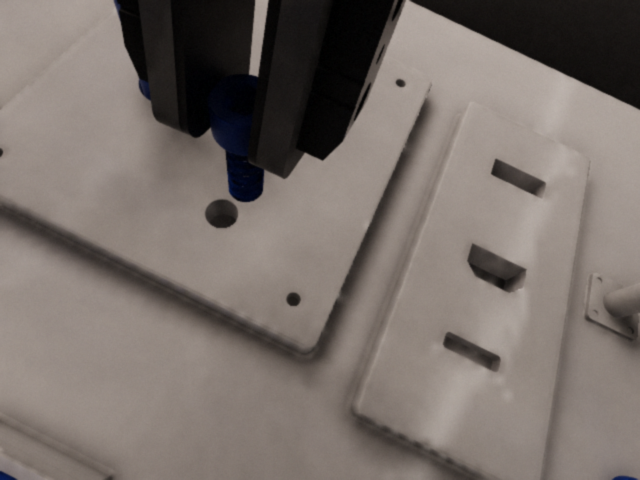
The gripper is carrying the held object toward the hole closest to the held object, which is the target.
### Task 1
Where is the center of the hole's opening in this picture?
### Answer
(221, 213)
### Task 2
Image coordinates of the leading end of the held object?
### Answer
(246, 188)
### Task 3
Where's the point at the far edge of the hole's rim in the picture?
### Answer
(221, 199)
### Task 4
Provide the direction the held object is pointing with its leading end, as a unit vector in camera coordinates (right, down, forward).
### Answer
[-0.16, 0.43, 0.89]
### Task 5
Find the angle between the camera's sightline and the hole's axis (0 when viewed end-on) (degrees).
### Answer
27°
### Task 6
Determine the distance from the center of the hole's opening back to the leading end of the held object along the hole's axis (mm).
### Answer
20.0 mm
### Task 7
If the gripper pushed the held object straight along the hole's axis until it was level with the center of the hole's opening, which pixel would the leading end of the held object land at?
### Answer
(246, 224)
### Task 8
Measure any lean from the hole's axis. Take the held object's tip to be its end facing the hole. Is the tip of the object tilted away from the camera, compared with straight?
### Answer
No
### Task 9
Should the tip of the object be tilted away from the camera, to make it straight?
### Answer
Yes
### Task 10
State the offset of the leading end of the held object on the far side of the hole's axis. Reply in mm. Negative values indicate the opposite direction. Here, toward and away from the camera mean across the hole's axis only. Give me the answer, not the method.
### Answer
-3.8
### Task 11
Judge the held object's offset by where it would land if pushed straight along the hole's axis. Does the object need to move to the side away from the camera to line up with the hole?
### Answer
Yes
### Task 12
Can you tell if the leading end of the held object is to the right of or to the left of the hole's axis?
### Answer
Right
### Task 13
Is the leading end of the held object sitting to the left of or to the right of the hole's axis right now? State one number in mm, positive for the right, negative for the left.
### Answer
6.5
